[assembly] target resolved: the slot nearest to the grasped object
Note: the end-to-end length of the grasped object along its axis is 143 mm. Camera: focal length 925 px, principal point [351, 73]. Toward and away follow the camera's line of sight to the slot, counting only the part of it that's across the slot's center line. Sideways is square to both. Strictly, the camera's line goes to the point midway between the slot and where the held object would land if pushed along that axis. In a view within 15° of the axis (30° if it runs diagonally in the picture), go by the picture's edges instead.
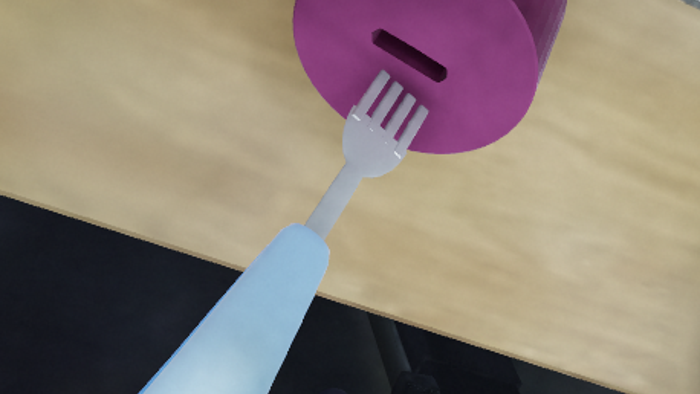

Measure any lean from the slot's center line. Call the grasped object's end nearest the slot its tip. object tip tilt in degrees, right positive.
2
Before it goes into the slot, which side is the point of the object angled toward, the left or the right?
It's angled toward the right.
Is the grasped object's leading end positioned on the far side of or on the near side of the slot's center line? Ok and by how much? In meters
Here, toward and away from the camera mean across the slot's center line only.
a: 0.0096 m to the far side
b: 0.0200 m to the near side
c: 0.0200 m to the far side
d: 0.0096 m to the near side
a
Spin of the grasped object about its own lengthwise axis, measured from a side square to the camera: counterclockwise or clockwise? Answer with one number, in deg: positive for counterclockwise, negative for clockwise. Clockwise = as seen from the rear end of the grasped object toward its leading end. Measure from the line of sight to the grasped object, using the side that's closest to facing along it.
-14
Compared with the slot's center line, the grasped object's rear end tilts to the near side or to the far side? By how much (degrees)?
5° to the far side
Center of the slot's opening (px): [409, 55]
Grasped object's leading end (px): [405, 90]
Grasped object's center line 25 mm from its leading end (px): [366, 151]
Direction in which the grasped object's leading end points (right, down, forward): [0.43, -0.60, 0.67]
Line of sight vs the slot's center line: 40°
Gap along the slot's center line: 0.0024 m
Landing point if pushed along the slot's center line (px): [408, 85]
